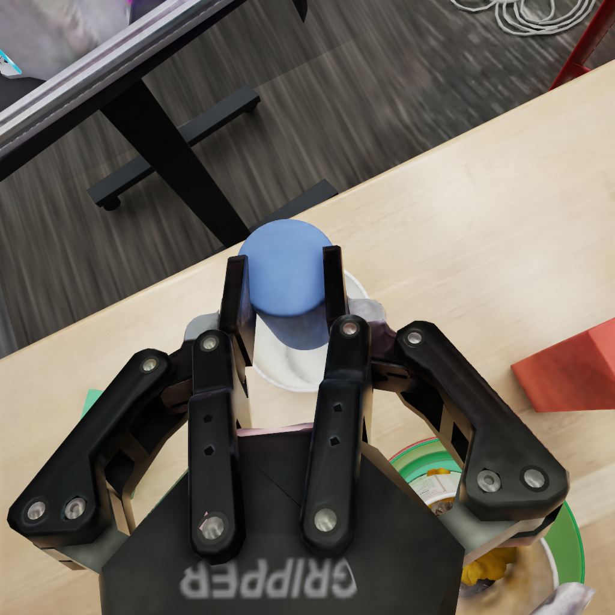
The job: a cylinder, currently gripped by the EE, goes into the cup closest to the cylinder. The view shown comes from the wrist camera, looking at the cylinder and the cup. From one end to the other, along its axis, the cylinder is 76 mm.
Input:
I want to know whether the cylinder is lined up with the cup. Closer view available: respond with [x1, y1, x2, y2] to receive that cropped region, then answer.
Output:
[190, 220, 460, 490]
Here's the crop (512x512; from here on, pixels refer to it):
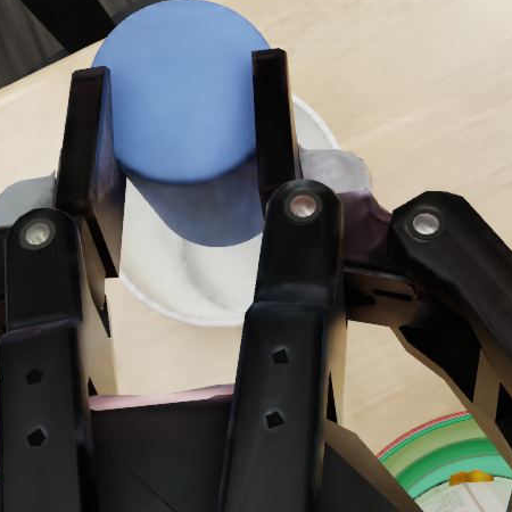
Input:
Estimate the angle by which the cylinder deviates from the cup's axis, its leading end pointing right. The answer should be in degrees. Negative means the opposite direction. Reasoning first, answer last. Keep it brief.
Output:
Leading end at (219, 178)
50 mm back along its center line: (197, 126)
If it were straight, that would be at (184, 130)
The difference has a component of 12.6 px right
At about 4.48 px/mm, that's 12.6 / 4.48 = 2.8 mm
Its top leans asin(2.8 / 50) = 3° that way, so its leading end points left
Final answer: -3
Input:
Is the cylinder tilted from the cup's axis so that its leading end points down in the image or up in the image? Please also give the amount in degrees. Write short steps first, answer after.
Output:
Leading end at (219, 178)
50 mm back along its center line: (197, 126)
If it were straight, that would be at (184, 130)
The difference has a component of 4.1 px up in the image
At about 4.39 px/mm, that's 4.1 / 4.39 = 0.9 mm
Its top leans asin(0.9 / 50) = 1° that way, so its leading end points down in the image
Final answer: Down, 1°
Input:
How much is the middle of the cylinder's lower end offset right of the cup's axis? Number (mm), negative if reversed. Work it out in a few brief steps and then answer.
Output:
Leading end at (219, 178), cup at (220, 197)
Gap along the axis ≈ 35.7 mm
Pushed straight in, it lands at (237, 202)
Its miss has a component of 17.2 px right
Scale that way ≈ 3.23 px/mm
Offset = 17.2 / 3.23 = 5.3 mm
Final answer: 5.3
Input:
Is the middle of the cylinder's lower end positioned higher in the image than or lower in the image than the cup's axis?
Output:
Lower
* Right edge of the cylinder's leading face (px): (290, 176)
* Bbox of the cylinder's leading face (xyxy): [149, 110, 290, 248]
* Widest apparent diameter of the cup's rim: 244 px
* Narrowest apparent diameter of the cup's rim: 233 px
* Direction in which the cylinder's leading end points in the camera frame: [0.09, 0.24, 0.97]
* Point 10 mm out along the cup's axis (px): (214, 191)
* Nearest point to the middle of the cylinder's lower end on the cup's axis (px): (200, 172)
